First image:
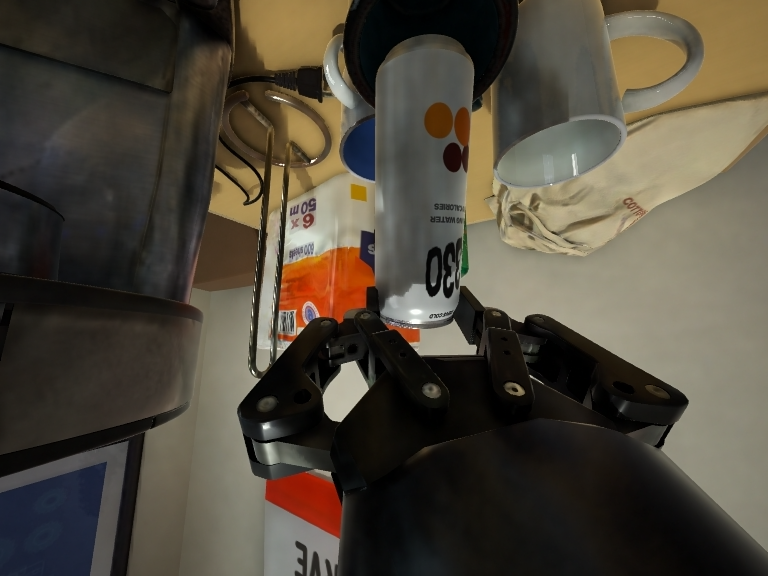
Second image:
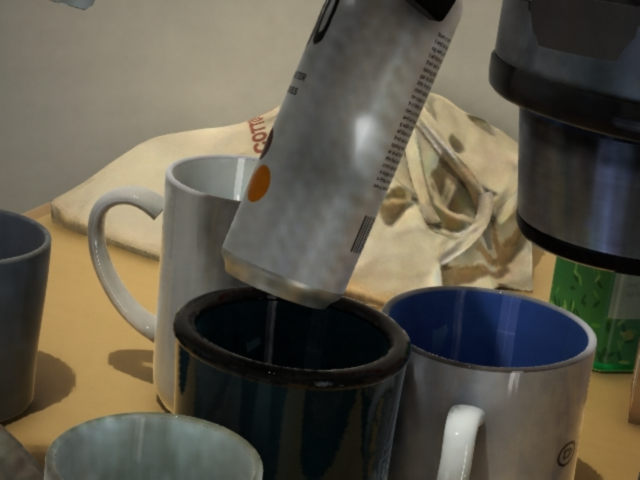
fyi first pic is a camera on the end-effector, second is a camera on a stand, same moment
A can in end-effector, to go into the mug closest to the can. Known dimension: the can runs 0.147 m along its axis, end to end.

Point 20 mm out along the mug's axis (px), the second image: (297, 284)
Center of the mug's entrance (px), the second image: (292, 328)
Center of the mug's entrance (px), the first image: (425, 59)
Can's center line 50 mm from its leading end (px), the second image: (318, 178)

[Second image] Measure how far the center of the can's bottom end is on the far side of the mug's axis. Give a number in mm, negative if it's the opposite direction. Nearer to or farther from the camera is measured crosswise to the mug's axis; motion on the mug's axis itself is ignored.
-12
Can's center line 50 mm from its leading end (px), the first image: (422, 159)
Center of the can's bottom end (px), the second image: (275, 288)
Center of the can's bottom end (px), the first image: (424, 64)

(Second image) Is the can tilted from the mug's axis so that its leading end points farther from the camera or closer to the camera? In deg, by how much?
Closer, 13 deg

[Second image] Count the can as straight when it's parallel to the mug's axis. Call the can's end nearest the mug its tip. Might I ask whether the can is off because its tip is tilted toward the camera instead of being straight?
Yes
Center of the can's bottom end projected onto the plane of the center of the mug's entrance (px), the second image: (269, 336)
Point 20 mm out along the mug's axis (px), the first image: (426, 86)
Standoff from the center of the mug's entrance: 21 mm
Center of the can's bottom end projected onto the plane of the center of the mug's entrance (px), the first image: (423, 32)
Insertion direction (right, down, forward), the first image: [0.01, -0.99, 0.17]
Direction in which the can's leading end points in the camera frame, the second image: [-0.37, 0.93, 0.08]
